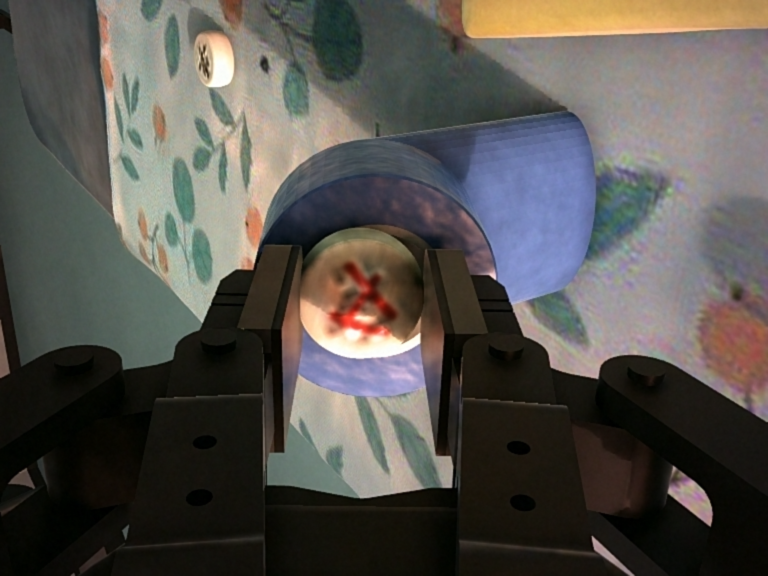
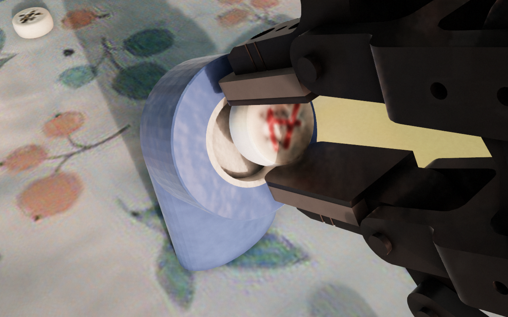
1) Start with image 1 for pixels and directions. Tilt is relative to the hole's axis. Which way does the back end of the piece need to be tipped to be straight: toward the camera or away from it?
The back end needs to be tipped away from the camera.

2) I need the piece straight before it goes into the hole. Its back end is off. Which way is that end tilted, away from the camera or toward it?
Toward the camera.

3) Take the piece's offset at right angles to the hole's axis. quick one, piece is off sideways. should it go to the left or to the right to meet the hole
to the right

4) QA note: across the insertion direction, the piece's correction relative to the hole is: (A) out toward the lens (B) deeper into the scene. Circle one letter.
B
